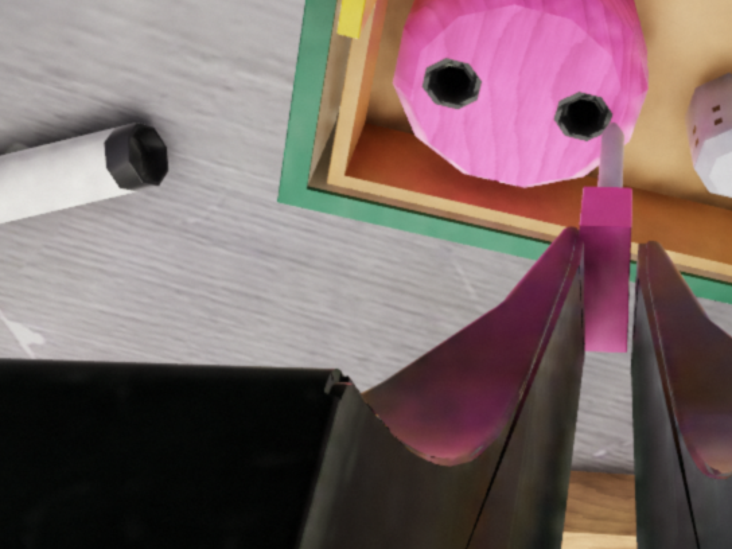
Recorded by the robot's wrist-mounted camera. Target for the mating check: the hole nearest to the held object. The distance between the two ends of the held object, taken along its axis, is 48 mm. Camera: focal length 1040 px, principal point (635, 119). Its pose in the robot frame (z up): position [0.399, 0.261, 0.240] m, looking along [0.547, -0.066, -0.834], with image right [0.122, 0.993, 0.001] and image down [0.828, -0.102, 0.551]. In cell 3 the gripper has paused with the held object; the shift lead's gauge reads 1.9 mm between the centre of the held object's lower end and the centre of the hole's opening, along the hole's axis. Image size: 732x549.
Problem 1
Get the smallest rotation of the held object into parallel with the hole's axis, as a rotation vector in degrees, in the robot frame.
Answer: [0, 5, 0]
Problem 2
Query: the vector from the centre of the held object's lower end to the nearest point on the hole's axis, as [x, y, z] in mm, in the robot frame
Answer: [-1.3, -5.4, 0.0]
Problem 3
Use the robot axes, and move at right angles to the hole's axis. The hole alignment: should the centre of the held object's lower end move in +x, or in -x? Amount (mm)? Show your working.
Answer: Move right ≈ -5.5 mm, along [0.18, 0.98, 0.00]
Move away from the camera ≈ -0.3 mm, along [0.98, -0.18, 0.00]
x: -5.5 × 0.18 + -0.3 × 0.98 = -1.3 mm
Final answer: -x, 1.3 mm
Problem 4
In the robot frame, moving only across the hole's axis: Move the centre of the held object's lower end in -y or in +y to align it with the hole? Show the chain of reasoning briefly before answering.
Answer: Move right ≈ -5.5 mm, along [0.18, 0.98, 0.00]
Move away from the camera ≈ -0.3 mm, along [0.98, -0.18, 0.00]
y: -5.5 × 0.98 + -0.3 × -0.18 = -5.3 mm
Final answer: -y
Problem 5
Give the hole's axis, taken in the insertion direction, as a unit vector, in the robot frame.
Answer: [0.00, 0.00, -1.00]
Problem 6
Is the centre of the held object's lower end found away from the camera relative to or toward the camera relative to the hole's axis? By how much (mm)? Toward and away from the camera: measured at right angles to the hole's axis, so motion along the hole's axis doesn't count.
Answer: away, 0.3 mm
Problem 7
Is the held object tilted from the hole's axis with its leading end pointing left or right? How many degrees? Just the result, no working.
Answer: right, 1°
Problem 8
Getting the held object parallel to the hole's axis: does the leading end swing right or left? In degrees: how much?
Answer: left, 1°
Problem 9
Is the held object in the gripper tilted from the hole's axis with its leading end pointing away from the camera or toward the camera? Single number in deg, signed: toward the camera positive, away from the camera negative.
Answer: -5
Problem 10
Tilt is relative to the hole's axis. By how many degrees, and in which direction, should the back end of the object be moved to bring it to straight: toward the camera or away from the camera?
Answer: 5°, away from the camera
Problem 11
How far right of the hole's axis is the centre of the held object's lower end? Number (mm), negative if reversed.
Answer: 5.5
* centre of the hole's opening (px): (583, 116)
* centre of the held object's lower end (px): (613, 125)
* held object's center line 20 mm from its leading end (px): (610, 184)
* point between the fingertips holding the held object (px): (606, 227)
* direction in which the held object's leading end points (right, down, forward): [0.01, -0.47, 0.88]
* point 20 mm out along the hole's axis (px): (578, 183)
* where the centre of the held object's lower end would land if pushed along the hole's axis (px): (613, 119)
